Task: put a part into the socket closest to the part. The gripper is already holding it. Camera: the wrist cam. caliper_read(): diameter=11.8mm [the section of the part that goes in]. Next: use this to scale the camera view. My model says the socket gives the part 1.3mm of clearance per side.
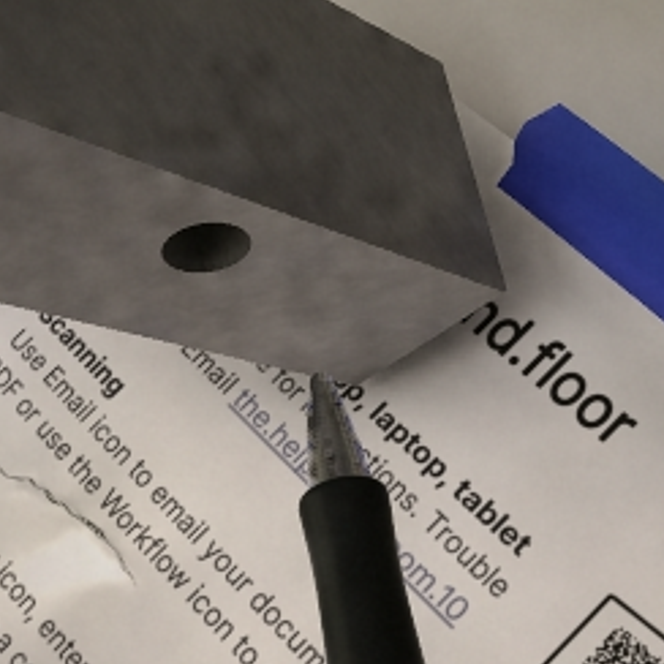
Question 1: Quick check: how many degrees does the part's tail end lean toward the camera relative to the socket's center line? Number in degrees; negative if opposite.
6
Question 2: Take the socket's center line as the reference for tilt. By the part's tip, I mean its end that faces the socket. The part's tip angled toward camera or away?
away
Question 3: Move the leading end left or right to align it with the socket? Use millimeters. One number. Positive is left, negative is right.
12.6
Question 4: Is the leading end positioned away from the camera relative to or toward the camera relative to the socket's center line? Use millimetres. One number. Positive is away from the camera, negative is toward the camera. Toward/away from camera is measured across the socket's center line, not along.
-16.8
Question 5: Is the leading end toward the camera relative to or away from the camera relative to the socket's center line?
toward
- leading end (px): (319, 376)
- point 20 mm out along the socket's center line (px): (226, 359)
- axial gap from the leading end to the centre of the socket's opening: 33.7 mm
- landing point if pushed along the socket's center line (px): (277, 172)
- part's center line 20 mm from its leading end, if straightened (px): (348, 514)
